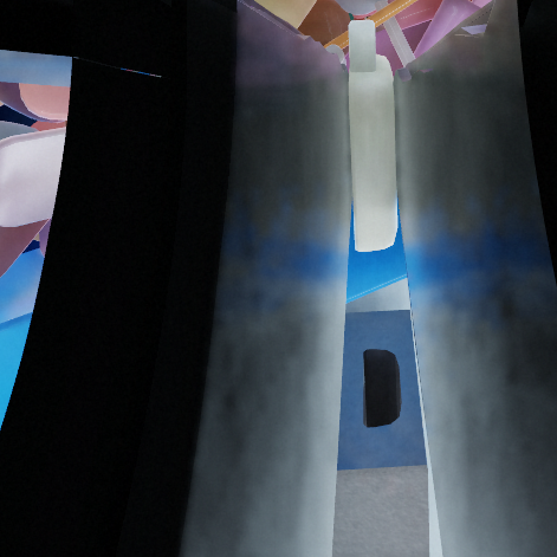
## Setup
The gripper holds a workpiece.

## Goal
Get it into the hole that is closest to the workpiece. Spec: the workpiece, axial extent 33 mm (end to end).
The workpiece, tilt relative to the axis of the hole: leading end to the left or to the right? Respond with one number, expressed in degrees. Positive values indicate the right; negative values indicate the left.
-1
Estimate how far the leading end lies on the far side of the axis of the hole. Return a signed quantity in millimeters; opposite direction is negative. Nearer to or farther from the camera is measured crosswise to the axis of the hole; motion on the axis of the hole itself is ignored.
-9.7
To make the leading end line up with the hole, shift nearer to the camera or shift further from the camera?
further
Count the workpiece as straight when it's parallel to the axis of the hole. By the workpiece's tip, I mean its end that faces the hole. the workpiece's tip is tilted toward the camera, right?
no
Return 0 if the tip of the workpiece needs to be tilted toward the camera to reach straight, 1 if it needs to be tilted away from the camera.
0
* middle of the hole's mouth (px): (381, 384)
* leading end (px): (375, 232)
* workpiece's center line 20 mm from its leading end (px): (371, 108)
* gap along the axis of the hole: 37.8 mm
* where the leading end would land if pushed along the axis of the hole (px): (383, 439)
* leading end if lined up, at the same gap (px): (374, 195)
